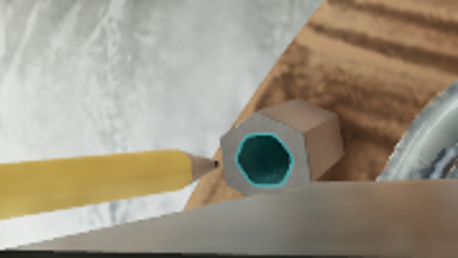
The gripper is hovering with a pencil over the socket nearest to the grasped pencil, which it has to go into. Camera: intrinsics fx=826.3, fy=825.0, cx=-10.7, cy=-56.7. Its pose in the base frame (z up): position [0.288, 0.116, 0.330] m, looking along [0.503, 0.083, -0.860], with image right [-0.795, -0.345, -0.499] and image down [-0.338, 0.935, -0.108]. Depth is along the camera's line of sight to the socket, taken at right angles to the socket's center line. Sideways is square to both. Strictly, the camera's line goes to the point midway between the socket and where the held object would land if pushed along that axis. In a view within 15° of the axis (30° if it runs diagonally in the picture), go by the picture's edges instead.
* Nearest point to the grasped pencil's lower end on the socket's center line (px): (262, 160)
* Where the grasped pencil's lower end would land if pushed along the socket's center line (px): (218, 163)
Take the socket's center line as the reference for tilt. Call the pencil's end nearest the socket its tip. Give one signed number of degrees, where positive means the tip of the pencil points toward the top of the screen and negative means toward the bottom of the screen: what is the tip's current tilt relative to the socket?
-7
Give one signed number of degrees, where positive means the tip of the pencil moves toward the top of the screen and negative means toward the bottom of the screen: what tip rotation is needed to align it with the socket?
7
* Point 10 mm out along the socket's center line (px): (251, 166)
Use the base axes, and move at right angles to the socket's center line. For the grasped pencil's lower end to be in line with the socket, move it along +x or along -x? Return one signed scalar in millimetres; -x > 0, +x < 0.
+7.2
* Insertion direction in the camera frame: [0.50, 0.11, 0.86]
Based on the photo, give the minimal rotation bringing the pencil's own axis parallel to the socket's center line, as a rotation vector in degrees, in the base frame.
[1, -10, 0]
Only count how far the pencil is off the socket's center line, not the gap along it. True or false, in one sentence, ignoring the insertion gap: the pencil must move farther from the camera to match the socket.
False, it must not move farther from the camera.
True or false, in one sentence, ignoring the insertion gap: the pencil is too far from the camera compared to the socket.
True, it is too far from the camera.
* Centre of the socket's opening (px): (263, 159)
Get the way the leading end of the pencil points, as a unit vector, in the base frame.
[-0.18, -0.02, -0.98]
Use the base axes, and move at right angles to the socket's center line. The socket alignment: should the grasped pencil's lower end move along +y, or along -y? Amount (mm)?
4.4 mm -y
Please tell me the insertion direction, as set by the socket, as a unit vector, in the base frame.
[0.00, 0.00, -1.00]
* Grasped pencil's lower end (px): (217, 164)
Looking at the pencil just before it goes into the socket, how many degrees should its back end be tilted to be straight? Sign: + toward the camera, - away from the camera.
+7°
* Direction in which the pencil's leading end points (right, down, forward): [0.64, 0.15, 0.76]
